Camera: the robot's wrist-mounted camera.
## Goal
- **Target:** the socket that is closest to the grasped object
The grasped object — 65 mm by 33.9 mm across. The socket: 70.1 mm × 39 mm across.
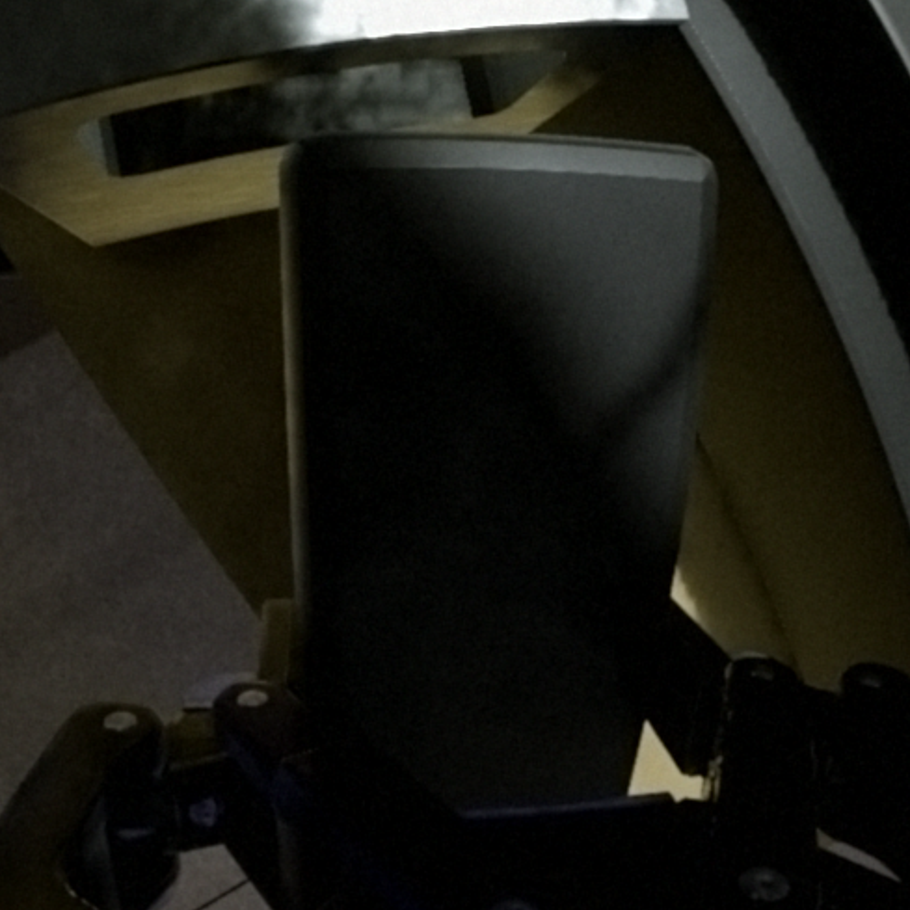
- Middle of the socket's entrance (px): x=319, y=111
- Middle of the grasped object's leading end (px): x=493, y=135
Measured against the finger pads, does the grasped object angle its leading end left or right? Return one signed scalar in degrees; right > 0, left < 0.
-1
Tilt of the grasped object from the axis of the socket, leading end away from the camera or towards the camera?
Towards
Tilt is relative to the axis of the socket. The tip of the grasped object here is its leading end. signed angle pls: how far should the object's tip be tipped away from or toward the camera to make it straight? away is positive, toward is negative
+10°
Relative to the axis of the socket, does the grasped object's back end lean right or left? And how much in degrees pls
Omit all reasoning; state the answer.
Left, 11 degrees
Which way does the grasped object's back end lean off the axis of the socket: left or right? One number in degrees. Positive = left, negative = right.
11
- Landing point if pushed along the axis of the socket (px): x=482, y=86
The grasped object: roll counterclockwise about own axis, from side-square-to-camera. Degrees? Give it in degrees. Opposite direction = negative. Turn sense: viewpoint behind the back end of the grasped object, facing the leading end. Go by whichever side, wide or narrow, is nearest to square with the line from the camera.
-16
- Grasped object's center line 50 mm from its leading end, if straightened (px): x=550, y=449
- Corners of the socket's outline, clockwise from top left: x=66, y=125, x=579, y=47, x=500, y=115, x=113, y=181
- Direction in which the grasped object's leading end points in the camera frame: [-0.02, -0.91, -0.41]
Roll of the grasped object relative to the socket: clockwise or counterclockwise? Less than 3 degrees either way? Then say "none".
none
